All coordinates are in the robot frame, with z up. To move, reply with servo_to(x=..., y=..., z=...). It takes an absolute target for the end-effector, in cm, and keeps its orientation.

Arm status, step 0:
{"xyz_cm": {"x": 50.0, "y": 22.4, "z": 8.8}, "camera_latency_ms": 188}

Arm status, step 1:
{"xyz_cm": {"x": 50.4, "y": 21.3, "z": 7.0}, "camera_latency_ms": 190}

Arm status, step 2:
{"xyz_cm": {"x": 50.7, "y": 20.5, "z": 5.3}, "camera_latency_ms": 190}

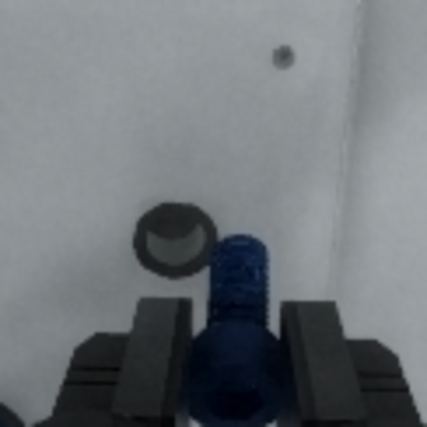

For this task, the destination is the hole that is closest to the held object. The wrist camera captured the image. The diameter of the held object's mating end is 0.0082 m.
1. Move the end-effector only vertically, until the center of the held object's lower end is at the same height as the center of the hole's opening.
servo_to(x=50.7, y=20.5, z=4.2)
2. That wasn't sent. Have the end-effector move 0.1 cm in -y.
servo_to(x=50.7, y=20.4, z=5.3)
